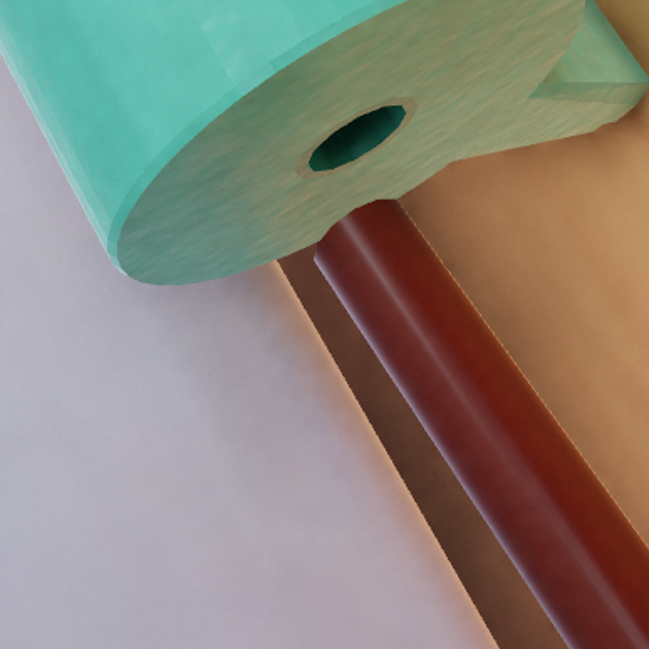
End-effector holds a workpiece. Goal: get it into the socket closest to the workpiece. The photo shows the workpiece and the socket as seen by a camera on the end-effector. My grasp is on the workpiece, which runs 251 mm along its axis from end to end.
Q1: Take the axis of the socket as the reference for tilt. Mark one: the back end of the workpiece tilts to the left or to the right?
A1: right
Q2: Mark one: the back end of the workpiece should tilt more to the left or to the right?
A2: left
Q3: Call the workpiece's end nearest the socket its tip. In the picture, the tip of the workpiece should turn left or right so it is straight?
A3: right
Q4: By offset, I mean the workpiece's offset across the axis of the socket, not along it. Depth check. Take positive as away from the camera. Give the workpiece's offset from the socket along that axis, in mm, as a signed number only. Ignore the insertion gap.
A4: -2
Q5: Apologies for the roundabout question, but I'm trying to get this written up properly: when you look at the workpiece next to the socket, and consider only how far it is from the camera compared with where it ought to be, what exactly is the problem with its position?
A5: It's too close to the camera
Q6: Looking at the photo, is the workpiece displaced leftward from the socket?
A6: Yes
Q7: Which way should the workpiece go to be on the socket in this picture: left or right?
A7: right
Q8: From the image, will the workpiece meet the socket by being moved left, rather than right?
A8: No
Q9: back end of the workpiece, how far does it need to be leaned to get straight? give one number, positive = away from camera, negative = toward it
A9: +11°
